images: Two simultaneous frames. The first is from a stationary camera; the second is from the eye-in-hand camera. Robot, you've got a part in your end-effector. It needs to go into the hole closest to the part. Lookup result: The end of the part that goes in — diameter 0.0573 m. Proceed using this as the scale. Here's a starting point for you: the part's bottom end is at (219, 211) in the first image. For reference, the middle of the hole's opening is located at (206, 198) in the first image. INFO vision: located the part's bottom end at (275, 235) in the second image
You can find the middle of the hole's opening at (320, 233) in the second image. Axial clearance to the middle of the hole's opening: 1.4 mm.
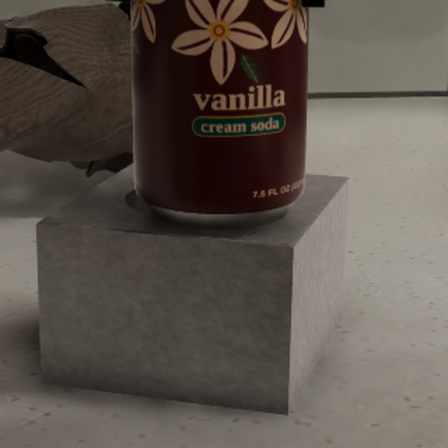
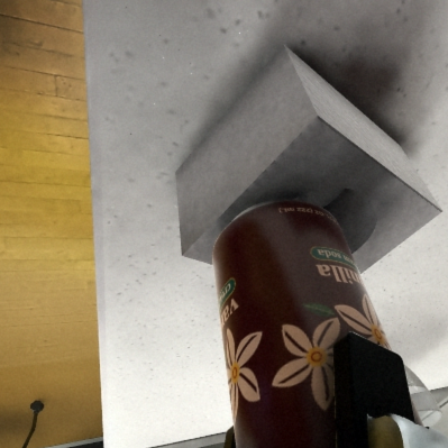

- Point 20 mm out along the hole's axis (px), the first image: (206, 143)
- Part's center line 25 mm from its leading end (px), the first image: (219, 138)
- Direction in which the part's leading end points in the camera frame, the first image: [0.00, 0.95, 0.32]
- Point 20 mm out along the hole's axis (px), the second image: (332, 265)
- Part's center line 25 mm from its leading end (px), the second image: (287, 279)
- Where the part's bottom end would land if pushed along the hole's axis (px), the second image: (275, 233)
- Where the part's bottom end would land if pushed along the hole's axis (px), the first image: (219, 215)
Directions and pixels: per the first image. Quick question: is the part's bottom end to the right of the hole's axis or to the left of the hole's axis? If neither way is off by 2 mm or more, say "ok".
Right
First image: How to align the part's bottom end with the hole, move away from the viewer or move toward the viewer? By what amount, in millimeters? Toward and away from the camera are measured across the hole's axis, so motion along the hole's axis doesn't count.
22.3 mm away
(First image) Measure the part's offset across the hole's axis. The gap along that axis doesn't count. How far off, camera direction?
22.3 mm too close to the camera.
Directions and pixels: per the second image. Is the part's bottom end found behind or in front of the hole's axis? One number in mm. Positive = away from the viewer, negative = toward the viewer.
-10.4
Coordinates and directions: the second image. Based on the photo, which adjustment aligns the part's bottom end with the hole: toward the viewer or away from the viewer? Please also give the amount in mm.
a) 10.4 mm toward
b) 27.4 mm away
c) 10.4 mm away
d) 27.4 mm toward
c
